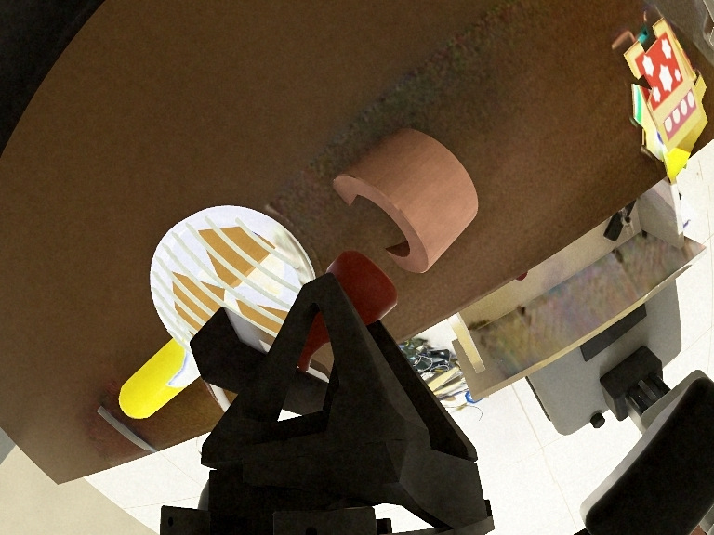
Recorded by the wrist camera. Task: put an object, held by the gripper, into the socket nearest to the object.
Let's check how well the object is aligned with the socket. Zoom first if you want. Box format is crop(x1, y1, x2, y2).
crop(240, 160, 450, 370)
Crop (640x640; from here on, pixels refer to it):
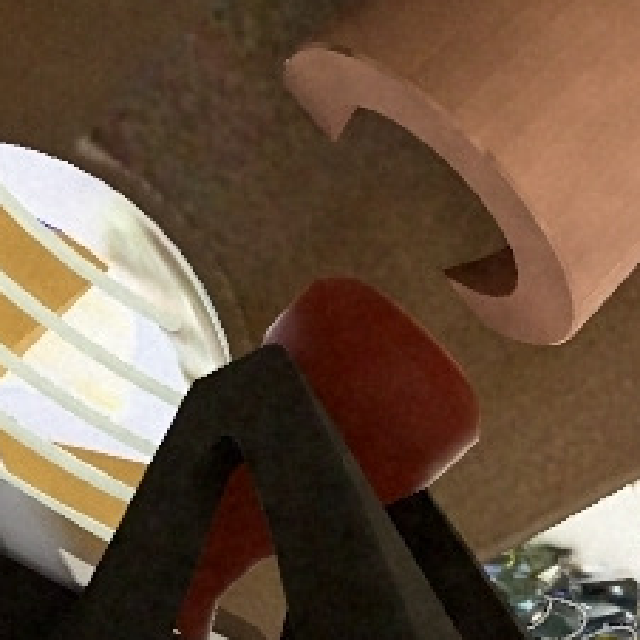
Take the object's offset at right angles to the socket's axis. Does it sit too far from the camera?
Yes.
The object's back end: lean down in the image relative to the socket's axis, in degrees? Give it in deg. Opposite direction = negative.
0
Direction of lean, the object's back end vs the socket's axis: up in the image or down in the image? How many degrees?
0°
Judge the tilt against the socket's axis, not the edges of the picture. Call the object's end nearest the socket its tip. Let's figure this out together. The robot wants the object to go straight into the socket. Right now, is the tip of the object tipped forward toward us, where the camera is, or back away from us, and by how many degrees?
Forward toward us, 9 degrees.
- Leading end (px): (421, 334)
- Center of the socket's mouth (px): (421, 204)
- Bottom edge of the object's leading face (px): (487, 400)
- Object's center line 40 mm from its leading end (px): (218, 538)
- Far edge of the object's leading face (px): (412, 337)
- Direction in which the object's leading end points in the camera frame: [0.70, -0.71, 0.06]
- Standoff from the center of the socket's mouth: 11.4 mm
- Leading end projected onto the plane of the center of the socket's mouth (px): (475, 278)
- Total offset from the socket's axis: 14.0 mm
